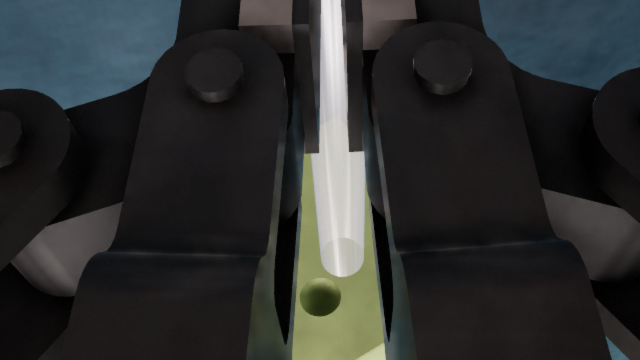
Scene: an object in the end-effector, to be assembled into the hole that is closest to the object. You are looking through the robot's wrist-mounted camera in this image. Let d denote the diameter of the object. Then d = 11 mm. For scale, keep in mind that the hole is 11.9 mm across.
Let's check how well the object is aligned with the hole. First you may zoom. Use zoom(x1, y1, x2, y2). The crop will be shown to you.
zoom(280, 150, 460, 330)
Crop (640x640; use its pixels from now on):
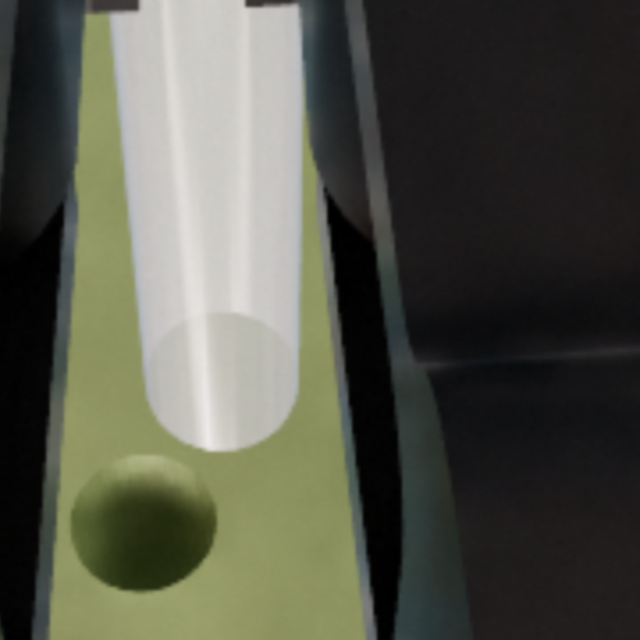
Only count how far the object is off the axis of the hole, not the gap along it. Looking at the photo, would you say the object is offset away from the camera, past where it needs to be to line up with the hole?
No
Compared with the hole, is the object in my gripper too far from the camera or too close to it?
It's too close to the camera.
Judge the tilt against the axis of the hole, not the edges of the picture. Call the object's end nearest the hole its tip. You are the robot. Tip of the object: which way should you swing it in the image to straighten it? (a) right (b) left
a
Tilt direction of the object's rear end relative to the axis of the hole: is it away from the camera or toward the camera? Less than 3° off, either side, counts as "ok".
ok
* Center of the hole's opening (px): [143, 522]
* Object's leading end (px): [221, 380]
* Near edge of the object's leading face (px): [237, 449]
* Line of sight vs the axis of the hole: 24°
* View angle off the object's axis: 26°
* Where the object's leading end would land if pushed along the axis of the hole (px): [246, 525]
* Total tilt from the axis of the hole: 3°
